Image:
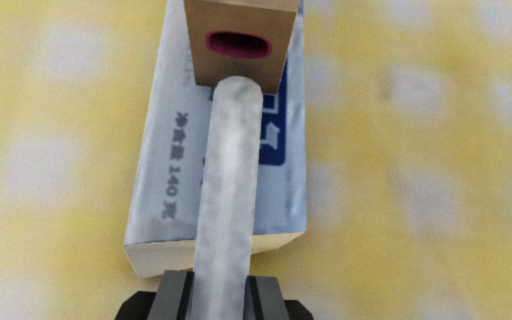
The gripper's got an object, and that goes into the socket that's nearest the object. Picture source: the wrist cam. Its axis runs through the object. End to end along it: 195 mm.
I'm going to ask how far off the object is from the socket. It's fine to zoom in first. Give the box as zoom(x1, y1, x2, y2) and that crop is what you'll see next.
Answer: zoom(110, 0, 370, 260)
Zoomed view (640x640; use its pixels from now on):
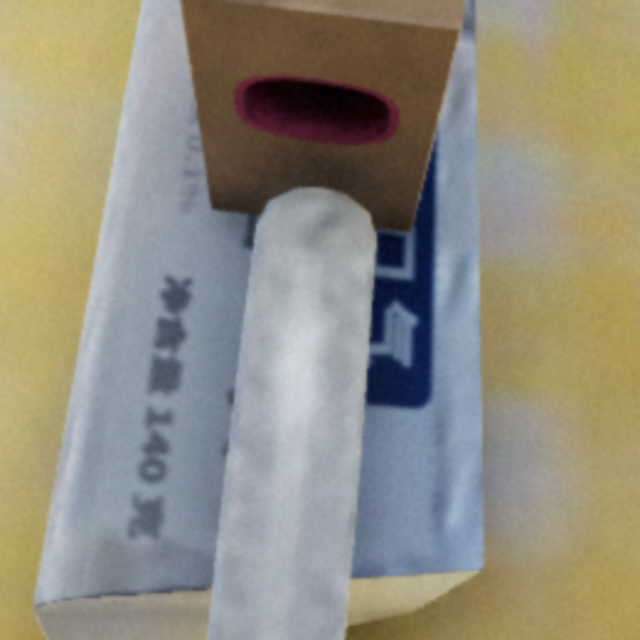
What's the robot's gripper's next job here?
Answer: Swing the object's rear end 5° toward the camera, pivoting on its leading end. Move the object 2 mm left and 11 mm toward the camera. Then guide it straight in.
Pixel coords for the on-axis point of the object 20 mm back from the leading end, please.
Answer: (301, 349)
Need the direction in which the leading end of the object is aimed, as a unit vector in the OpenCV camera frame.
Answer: [0.10, -0.96, 0.28]
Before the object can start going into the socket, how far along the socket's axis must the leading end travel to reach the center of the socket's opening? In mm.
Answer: 3 mm
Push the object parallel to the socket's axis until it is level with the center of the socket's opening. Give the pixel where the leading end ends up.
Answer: (324, 172)
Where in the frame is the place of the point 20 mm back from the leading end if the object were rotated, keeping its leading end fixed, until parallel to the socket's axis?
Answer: (304, 344)
